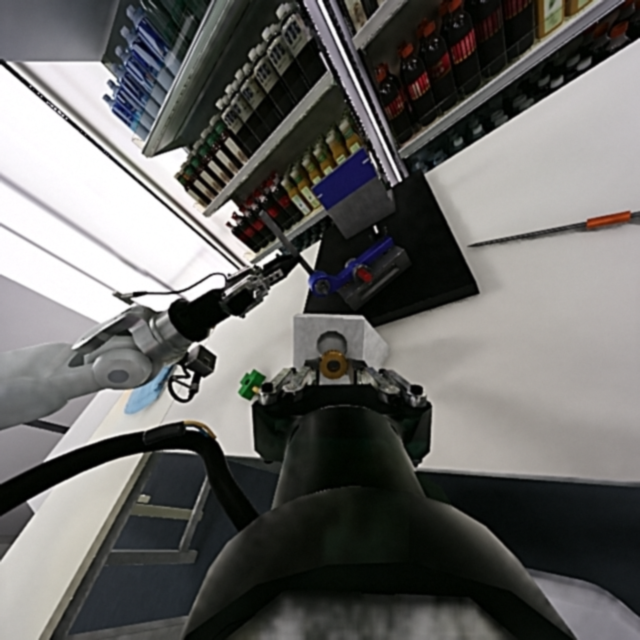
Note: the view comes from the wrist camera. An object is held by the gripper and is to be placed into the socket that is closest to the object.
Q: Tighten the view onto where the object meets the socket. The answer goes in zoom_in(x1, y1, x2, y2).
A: zoom_in(290, 310, 390, 410)
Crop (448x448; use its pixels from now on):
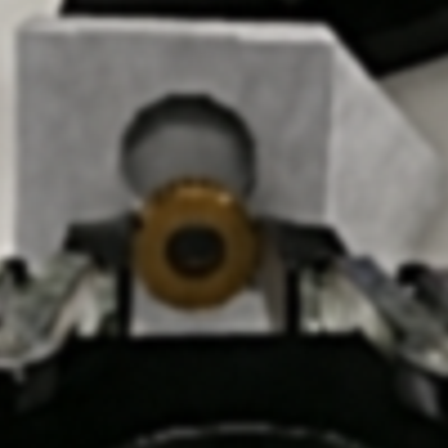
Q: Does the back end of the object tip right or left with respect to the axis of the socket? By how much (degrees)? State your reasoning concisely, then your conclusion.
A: Leading end at [193, 234]
10 mm back along its center line: [195, 249]
If it were straight, that would be at [191, 249]
The difference has a component of 3.2 px right
At about 4.48 px/mm, that's 3.2 / 4.48 = 0.7 mm
Its back end leans asin(0.7 / 10) = 4° that way, so its leading end points left
Answer: 4 degrees right
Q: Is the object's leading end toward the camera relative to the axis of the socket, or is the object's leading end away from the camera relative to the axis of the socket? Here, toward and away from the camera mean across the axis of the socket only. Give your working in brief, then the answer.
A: Leading end at [193, 234], socket at [187, 162]
Gap along the axis ≈ 6.4 mm
Pushed straight in, it lands at [193, 225]
Its miss has a component of 61.8 px away from the camera
Scale that way ≈ 4.03 px/mm
Offset = 61.8 / 4.03 = 15.3 mm
Answer: Away
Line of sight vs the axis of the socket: 16 degrees
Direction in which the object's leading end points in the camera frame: [0.02, -0.13, 0.99]
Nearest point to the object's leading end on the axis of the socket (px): [186, 170]
